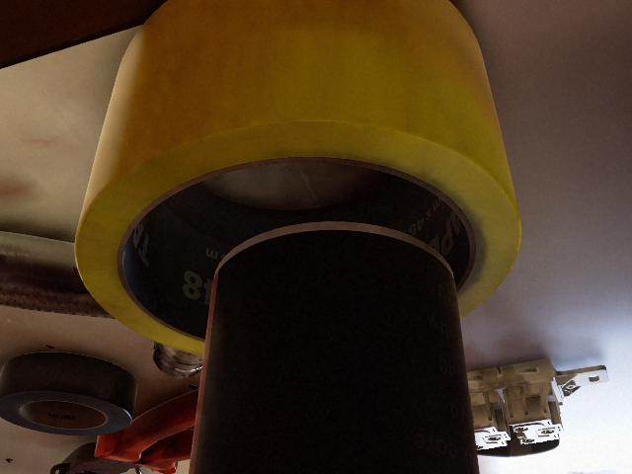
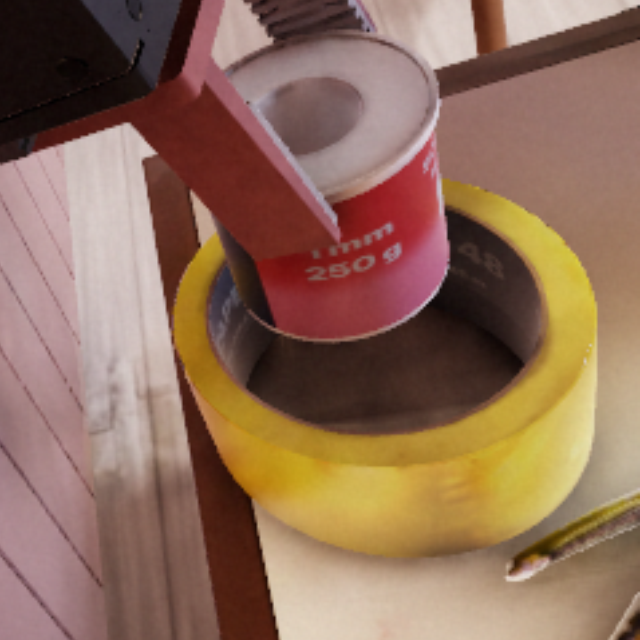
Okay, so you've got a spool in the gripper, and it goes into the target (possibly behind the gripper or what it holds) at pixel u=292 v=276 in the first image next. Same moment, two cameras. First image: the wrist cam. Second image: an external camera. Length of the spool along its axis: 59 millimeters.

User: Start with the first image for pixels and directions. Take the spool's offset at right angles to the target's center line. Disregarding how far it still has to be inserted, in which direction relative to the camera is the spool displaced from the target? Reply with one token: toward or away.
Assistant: toward

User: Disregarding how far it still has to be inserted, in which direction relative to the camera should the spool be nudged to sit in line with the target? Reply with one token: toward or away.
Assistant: away

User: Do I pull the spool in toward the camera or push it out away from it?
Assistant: Push it out away from the camera, 6 mm.

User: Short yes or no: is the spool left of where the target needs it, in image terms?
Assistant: No
